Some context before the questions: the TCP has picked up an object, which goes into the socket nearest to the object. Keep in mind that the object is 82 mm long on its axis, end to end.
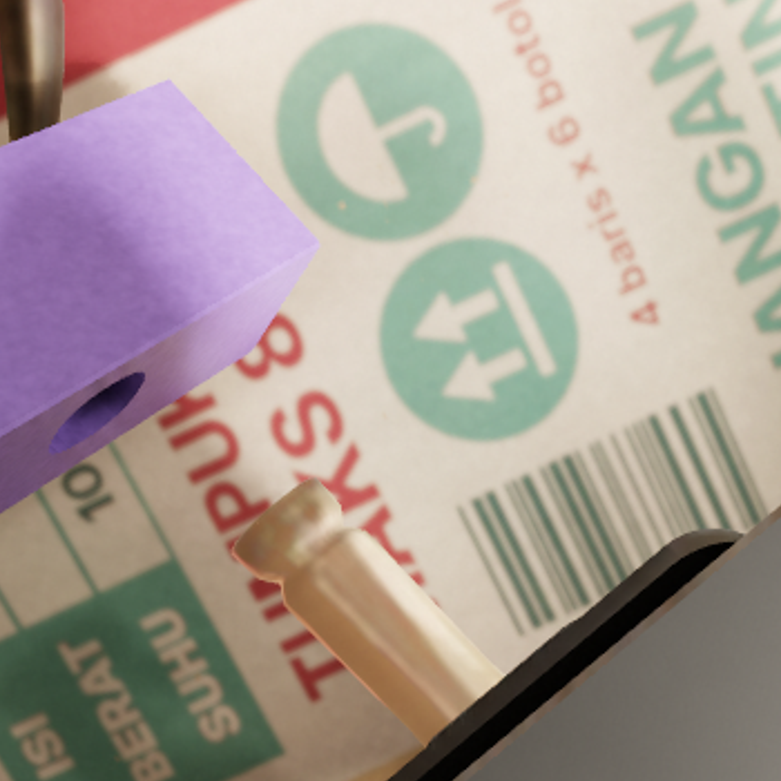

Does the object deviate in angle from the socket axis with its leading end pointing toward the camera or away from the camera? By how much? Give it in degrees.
toward, 0.2°
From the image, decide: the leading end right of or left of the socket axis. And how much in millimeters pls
right, 6.8 mm
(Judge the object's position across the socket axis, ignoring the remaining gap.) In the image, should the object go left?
Yes
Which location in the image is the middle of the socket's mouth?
(97, 412)
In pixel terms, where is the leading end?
(271, 512)
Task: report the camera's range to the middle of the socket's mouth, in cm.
17.9 cm
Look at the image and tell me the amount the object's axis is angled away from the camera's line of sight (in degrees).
84.4°
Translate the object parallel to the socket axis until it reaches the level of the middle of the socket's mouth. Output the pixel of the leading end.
(137, 377)
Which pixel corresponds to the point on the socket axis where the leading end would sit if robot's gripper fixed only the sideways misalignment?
(232, 548)
